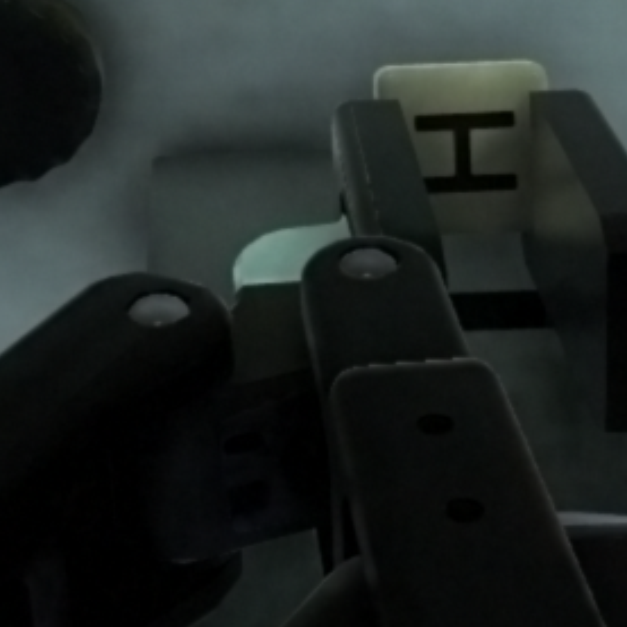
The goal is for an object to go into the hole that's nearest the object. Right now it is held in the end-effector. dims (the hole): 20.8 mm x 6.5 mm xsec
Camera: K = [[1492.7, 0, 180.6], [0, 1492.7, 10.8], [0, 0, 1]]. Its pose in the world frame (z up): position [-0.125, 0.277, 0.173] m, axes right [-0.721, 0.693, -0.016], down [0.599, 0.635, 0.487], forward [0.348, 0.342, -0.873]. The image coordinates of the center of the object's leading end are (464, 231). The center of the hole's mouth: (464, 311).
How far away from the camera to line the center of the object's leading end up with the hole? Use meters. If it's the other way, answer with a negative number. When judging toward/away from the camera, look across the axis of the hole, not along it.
0.0002
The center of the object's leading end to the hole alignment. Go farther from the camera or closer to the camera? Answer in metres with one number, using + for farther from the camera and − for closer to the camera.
0.0002
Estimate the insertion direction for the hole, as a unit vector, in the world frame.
[0.65, 0.76, 0.00]
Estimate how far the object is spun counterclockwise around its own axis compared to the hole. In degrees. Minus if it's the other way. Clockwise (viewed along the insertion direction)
2
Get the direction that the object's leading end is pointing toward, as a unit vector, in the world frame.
[0.58, 0.68, 0.45]
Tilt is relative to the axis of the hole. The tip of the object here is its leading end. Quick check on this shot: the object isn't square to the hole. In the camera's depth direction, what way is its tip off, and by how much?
Toward the camera, 26°
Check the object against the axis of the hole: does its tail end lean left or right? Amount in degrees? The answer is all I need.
Left, 4°
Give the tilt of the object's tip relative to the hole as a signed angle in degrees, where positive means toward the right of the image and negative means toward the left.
+4°
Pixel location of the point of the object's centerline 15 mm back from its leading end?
(460, 101)
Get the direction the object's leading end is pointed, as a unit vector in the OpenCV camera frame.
[0.04, 1.00, 0.04]
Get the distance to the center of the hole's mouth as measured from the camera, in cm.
18.4 cm
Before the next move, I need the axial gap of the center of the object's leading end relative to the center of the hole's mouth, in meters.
0.0120 m
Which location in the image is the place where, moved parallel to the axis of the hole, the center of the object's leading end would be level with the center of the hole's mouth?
(461, 312)
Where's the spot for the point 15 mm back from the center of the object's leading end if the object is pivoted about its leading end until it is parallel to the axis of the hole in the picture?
(469, 122)
